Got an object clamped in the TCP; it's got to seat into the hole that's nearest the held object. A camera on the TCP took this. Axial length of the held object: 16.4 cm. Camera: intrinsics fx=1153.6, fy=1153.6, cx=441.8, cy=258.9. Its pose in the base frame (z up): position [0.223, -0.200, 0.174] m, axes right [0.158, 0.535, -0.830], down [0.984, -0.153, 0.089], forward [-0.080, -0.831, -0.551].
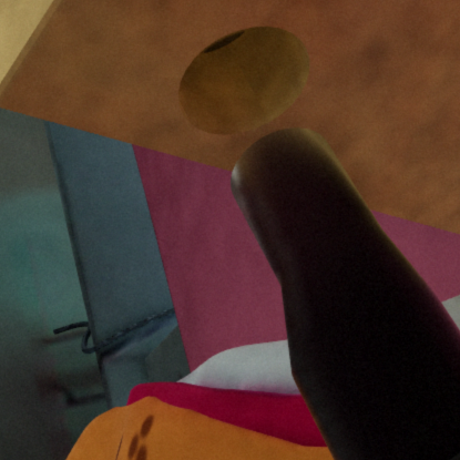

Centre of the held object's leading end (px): (280, 167)
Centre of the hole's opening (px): (245, 82)
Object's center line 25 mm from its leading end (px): (335, 272)
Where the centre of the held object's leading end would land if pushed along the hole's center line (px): (238, 88)
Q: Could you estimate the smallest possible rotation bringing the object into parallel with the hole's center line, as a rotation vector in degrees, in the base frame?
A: [-1, 2, -4]
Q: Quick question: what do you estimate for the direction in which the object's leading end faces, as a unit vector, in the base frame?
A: [-0.78, -0.62, -0.04]
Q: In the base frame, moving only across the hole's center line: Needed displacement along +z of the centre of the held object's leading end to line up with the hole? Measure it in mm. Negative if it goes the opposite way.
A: -1
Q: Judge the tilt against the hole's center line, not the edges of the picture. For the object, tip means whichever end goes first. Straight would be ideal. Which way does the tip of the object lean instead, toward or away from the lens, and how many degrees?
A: Away from the lens, 4.6°
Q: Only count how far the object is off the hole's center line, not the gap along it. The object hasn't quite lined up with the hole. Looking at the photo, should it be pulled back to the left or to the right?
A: It should be pulled back to the right.
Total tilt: 4.6 degrees
